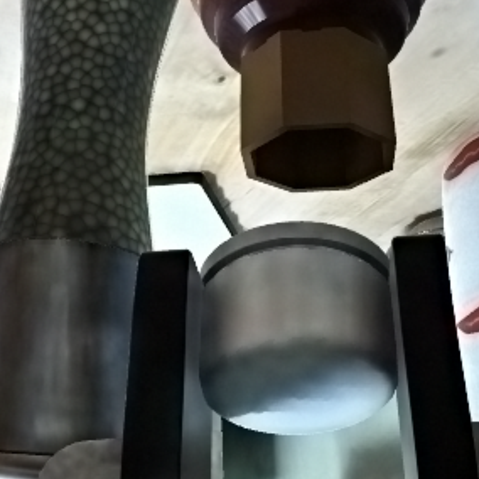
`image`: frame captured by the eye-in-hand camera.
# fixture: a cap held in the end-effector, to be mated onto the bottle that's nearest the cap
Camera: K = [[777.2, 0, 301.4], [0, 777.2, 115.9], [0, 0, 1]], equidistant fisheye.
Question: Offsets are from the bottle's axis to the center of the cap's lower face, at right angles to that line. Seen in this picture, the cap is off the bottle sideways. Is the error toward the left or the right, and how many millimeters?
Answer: Toward the left, 4 mm

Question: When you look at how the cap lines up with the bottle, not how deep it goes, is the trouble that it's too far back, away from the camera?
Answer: Yes

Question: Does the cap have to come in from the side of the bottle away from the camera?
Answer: Yes

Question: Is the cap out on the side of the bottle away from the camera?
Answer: Yes

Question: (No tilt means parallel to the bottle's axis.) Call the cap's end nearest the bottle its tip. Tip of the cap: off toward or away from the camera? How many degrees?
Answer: Away, 20°

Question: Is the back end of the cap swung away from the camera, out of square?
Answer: No

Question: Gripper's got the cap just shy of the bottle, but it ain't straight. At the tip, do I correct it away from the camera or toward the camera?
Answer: Toward
